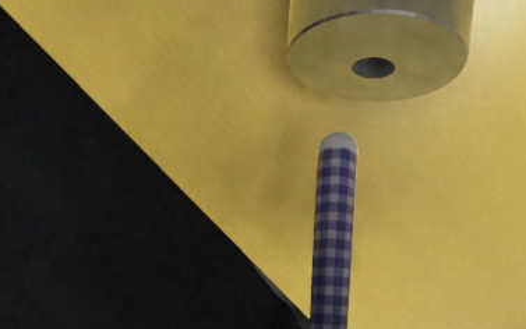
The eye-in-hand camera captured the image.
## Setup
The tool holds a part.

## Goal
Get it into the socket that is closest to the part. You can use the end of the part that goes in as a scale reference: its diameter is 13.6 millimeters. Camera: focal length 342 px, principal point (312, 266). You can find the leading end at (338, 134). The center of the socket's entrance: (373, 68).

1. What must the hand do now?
Tilt the part's tail end 13.5° to the far side, pivoting on its leading end. Move the part 9.7 mm right and 2.4 mm to the far side. Then slide it straight in.
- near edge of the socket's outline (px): (375, 57)
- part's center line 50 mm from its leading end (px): (330, 281)
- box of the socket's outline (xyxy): [351, 57, 395, 78]
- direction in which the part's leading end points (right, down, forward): [0.06, -0.99, 0.15]
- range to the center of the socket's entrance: 13.5 cm
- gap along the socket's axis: 23.0 mm
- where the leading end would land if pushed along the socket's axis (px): (344, 63)
